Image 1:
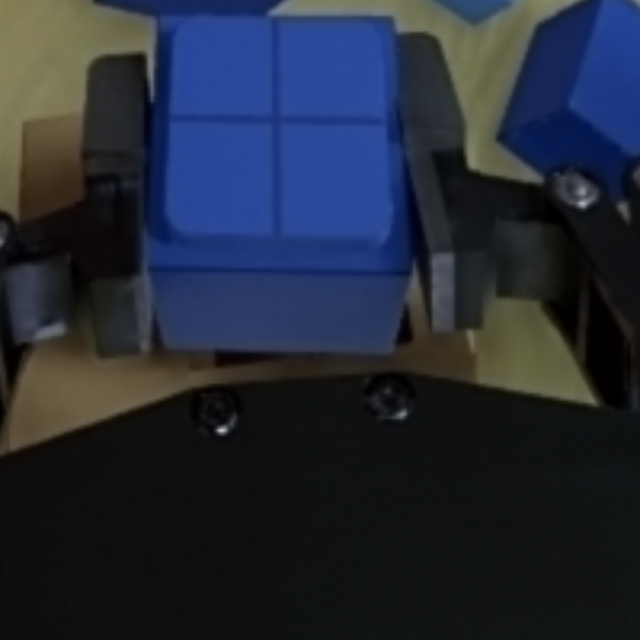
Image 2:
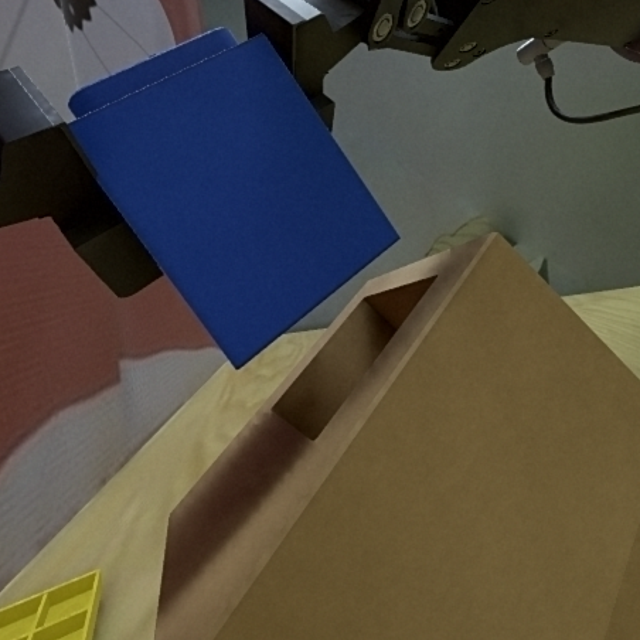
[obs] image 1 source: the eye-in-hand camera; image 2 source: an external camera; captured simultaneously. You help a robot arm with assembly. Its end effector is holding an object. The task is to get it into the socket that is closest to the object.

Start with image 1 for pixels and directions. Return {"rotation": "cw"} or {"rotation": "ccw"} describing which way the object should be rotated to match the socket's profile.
{"rotation": "ccw"}

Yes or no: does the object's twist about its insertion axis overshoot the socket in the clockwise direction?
Yes

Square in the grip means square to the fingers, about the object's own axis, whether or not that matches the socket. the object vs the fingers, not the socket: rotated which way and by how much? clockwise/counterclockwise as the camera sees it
clockwise, 5°

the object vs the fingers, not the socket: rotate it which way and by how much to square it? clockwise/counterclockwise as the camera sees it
counterclockwise, 5°

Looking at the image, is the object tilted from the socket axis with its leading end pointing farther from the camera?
Yes

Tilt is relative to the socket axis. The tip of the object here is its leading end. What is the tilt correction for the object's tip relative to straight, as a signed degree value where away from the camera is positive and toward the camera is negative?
-9°

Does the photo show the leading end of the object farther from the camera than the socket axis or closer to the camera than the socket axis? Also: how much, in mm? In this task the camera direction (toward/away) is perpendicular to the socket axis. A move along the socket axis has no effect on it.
4.2 mm closer

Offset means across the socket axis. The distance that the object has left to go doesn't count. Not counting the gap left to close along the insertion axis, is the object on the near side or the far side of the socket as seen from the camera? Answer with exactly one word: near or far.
near

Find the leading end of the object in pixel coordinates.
(276, 229)

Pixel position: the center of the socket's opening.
(288, 240)

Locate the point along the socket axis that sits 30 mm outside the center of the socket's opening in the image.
(257, 150)

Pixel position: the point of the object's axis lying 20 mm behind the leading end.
(276, 184)

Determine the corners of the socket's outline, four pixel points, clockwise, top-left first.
(178, 151), (377, 123), (414, 342), (187, 371)

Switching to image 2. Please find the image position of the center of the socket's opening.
(346, 348)

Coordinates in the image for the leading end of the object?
(300, 294)

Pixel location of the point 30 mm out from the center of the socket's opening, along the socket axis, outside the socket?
(237, 238)

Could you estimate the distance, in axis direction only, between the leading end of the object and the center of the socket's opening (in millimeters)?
14.2

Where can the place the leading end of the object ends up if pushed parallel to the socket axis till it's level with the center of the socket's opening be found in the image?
(354, 348)

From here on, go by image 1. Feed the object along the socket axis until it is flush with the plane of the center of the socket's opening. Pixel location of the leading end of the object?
(290, 269)

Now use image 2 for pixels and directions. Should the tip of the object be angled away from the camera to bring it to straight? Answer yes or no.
no
